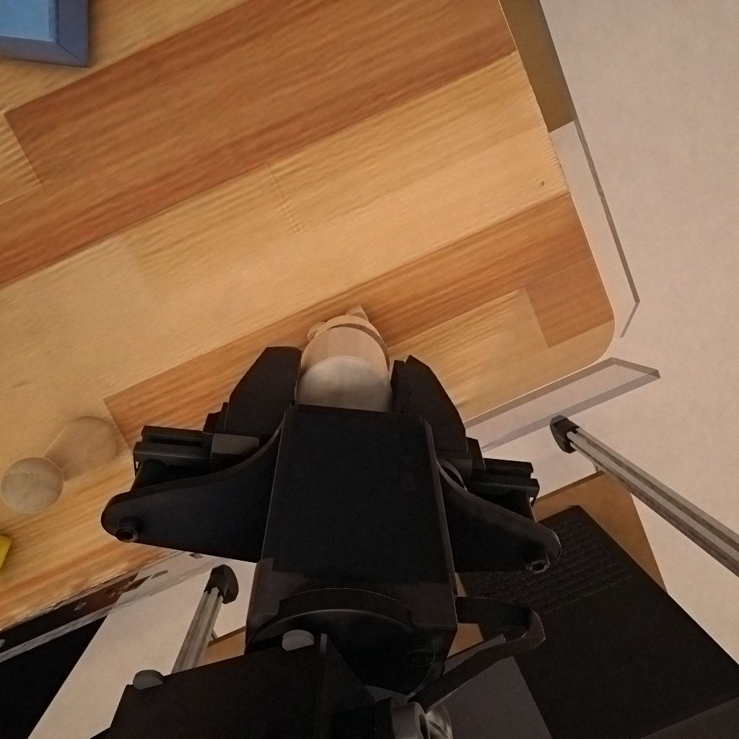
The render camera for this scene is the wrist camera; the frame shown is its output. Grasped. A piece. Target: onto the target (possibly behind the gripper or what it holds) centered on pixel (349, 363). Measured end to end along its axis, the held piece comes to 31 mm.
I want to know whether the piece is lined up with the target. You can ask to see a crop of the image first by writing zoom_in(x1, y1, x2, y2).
zoom_in(280, 290, 440, 450)
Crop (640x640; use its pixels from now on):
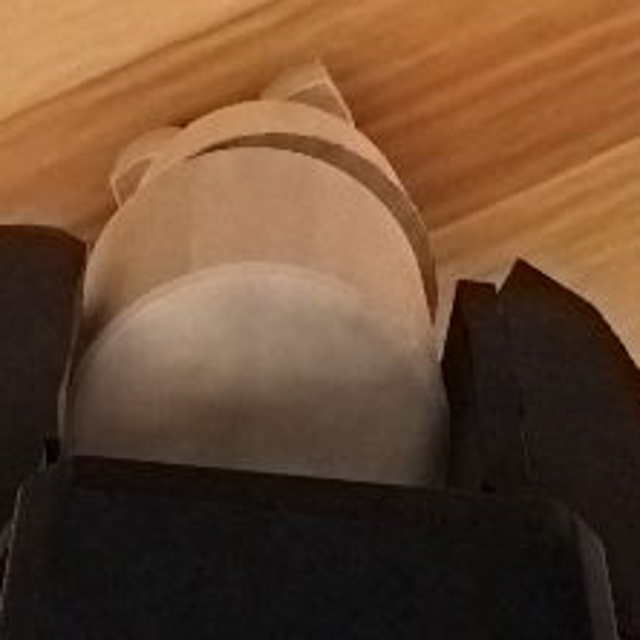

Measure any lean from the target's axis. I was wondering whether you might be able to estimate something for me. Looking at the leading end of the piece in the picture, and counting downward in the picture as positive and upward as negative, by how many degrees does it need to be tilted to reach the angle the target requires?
+10.2°

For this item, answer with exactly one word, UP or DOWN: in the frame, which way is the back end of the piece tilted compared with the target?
DOWN

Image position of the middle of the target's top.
x=276, y=293

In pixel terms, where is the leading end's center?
x=253, y=306

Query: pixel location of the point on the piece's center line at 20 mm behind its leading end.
x=255, y=395

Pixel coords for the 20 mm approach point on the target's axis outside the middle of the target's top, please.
x=281, y=336

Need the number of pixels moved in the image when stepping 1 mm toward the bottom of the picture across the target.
11.3

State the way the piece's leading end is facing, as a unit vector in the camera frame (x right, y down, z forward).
[-0.05, -0.35, 0.94]

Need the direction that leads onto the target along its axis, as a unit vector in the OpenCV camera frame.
[-0.05, -0.18, 0.98]

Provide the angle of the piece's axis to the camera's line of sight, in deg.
20.2

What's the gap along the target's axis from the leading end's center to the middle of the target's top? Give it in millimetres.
Can't tell exactly from nearly end-on: roughly 0 to 12 mm. A look from the side would help.

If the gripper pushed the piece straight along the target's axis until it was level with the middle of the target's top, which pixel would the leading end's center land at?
x=252, y=295

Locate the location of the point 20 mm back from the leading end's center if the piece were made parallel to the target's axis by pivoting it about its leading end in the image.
x=256, y=351
